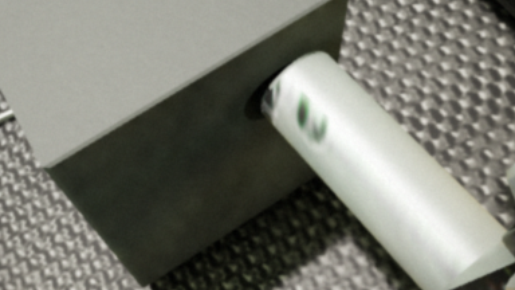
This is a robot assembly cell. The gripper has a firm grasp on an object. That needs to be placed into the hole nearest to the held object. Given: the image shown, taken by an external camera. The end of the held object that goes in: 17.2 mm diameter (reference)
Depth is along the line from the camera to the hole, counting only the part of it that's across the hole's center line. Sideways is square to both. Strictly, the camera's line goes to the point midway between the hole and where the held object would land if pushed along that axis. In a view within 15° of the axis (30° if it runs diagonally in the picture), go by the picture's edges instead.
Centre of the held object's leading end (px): [292, 81]
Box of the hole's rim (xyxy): [243, 56, 320, 120]
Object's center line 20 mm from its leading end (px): [363, 155]
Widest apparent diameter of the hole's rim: 94 px
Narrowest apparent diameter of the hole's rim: 35 px
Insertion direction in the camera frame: [-0.52, -0.72, 0.46]
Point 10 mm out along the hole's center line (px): [312, 126]
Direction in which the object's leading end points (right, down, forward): [-0.59, -0.68, 0.43]
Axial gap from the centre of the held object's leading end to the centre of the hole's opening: 1.6 mm
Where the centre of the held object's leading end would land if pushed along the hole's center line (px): [287, 75]
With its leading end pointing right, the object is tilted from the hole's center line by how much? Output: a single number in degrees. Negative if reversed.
-4
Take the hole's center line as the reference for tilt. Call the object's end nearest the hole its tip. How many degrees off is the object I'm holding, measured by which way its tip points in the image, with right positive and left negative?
-4°
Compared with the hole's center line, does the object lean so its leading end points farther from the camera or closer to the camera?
Closer
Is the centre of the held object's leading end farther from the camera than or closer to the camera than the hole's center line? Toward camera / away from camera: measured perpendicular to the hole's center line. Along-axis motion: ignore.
Closer
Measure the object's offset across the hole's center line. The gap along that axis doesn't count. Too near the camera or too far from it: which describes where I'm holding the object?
Too near the camera.
